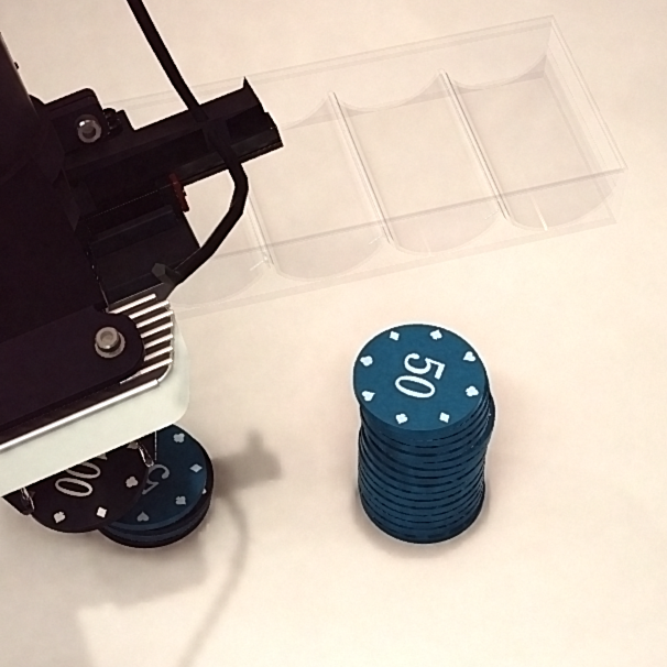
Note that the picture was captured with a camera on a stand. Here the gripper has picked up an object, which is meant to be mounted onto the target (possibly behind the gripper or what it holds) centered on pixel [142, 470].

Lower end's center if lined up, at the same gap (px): (138, 438)
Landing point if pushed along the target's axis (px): (88, 506)
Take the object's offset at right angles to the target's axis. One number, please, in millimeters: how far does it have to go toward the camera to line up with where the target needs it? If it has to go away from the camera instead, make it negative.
-10 mm
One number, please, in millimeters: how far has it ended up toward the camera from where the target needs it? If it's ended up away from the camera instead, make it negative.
+10 mm
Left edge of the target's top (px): (77, 479)
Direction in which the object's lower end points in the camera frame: [0.12, 0.53, 0.84]
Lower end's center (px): (84, 474)
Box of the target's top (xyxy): [77, 418, 206, 525]
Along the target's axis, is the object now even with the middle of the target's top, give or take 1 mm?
No
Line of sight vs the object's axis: 34°
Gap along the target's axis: 17 mm
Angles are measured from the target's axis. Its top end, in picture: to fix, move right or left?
right
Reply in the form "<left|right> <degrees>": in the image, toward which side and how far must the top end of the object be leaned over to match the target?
right 10
